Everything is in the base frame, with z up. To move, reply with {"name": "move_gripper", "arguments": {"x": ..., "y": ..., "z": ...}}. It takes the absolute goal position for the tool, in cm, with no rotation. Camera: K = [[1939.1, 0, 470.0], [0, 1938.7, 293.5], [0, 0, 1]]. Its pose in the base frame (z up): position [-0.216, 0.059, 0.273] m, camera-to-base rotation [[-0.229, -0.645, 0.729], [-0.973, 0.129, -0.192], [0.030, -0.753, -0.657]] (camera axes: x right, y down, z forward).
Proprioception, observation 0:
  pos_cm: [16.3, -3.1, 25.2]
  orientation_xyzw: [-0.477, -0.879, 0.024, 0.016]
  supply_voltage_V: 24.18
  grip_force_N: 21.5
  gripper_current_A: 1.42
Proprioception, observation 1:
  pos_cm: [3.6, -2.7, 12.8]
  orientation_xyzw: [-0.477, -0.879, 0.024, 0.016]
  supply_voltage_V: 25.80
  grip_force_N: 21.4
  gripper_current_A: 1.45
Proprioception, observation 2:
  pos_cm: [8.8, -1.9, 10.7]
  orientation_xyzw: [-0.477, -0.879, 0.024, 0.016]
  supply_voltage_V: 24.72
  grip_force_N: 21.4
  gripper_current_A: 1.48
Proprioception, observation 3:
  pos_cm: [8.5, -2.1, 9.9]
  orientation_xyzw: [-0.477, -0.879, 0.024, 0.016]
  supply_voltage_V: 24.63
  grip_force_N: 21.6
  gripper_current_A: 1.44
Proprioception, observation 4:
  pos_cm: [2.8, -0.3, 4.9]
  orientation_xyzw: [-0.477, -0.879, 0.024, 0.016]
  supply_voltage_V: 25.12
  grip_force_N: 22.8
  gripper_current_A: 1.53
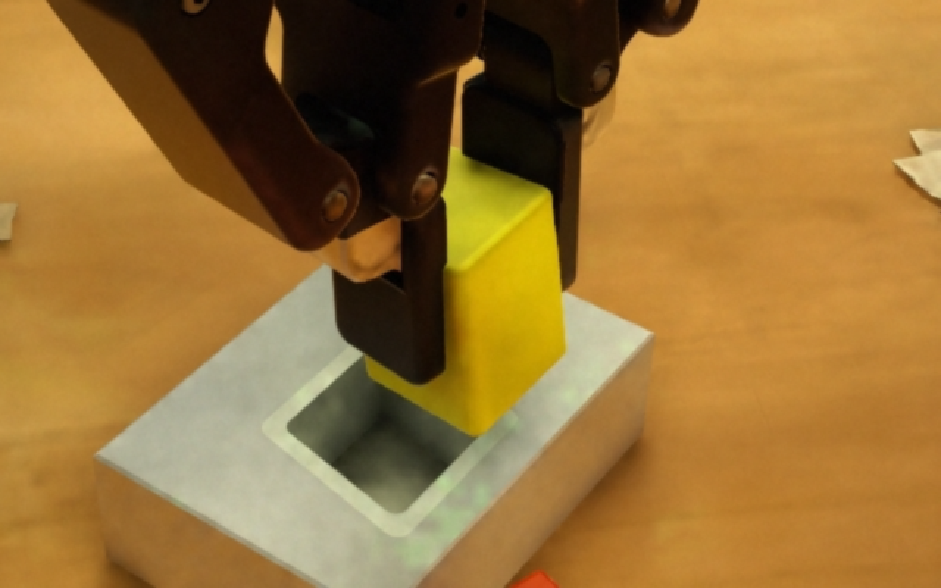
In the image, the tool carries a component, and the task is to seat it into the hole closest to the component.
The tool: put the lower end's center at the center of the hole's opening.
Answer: {"name": "move_gripper", "arguments": {"x": 2.7, "y": 1.1, "z": 3.8}}

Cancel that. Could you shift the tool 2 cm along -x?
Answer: {"name": "move_gripper", "arguments": {"x": 0.8, "y": -0.3, "z": 4.9}}

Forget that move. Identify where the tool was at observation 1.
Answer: [3.6, -2.7, 12.8]
